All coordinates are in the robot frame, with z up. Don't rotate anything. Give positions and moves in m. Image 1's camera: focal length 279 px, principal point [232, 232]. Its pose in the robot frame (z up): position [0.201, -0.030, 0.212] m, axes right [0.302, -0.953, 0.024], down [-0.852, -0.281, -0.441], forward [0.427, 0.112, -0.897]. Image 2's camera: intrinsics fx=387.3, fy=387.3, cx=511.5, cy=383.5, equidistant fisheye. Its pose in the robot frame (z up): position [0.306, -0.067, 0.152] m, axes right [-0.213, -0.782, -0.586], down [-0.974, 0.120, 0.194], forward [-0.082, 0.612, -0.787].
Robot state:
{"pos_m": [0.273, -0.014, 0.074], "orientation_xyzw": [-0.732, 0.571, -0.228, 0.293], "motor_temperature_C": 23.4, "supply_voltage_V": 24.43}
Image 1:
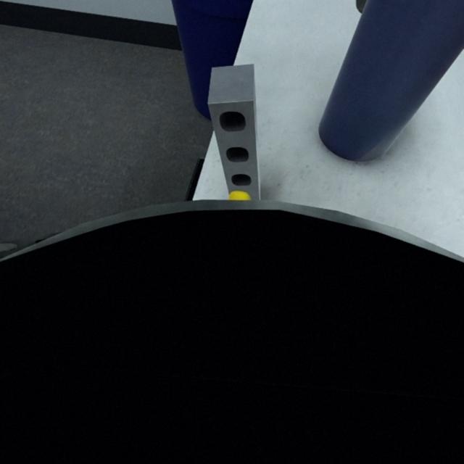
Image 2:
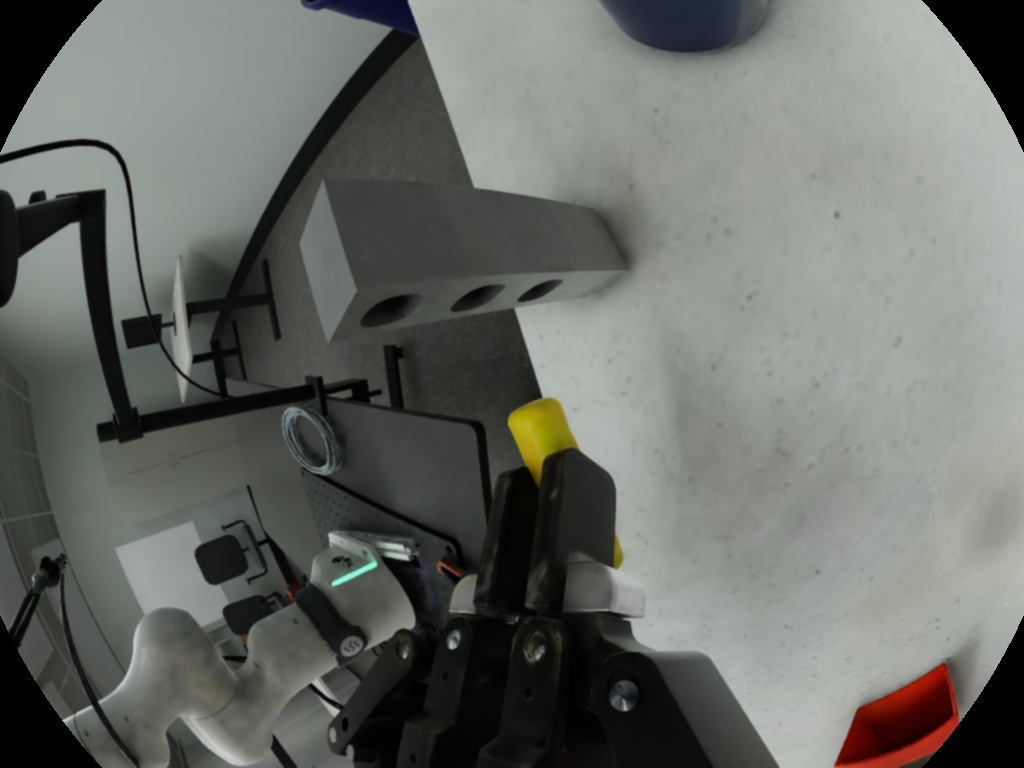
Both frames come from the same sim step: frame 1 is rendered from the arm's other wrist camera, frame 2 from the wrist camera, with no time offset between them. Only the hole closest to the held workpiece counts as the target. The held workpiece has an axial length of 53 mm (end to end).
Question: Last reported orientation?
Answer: [-0.732, 0.571, -0.228, 0.293]

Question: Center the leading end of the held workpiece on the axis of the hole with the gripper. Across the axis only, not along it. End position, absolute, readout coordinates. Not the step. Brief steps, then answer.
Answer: Now at [0.273, -0.014, 0.074]
Move by [-0.001, 0.003, -0.002]
x: 0.273 - 0.001 = 0.272
y: -0.014 + 0.003 = -0.011
z: 0.074 - 0.002 = 0.072
Answer: [0.272, -0.011, 0.072]
